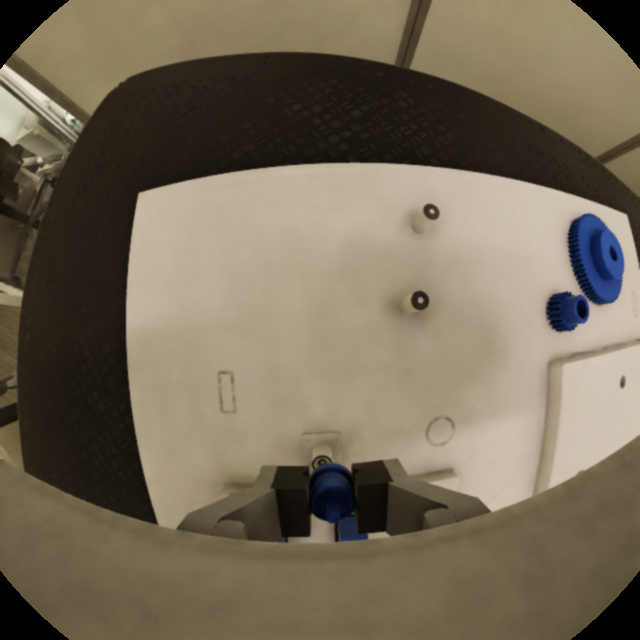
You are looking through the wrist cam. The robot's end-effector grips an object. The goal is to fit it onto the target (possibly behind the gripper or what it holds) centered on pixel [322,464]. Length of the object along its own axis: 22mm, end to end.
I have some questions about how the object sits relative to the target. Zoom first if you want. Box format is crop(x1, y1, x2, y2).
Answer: crop(260, 440, 370, 550)
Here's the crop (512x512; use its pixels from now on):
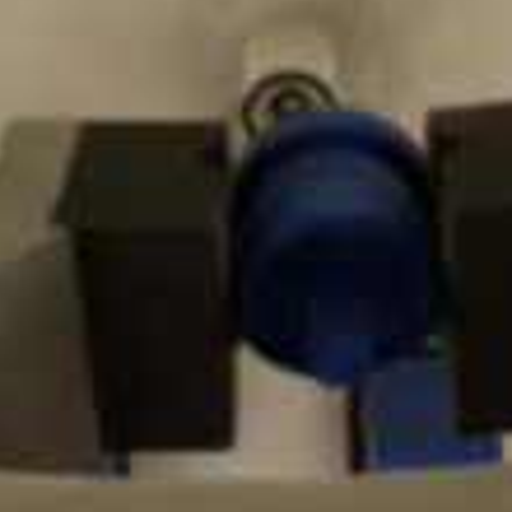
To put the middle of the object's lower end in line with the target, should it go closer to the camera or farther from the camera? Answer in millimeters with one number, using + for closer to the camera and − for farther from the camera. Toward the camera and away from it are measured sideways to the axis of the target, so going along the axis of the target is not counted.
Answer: -3.3
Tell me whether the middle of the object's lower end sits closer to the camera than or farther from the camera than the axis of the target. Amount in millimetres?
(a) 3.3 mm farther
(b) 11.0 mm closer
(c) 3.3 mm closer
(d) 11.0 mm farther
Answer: c
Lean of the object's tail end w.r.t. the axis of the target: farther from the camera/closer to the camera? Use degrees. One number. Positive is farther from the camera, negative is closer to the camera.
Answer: 0
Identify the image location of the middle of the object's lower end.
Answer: [330, 192]
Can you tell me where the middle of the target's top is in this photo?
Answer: [290, 116]
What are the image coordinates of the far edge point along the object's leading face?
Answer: [332, 273]
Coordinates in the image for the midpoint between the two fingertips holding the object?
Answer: [330, 191]
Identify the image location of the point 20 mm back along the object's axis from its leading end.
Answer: [340, 348]
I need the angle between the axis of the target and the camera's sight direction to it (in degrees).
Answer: 26°
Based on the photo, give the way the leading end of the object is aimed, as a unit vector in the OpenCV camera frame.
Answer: [0.01, 0.06, 1.00]
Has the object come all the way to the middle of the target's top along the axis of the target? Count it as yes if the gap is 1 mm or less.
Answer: no
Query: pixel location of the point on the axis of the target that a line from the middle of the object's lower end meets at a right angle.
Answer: [290, 230]
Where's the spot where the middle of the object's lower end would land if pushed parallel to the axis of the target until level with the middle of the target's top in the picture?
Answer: [323, 82]
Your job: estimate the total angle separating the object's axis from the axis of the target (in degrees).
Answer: 0°
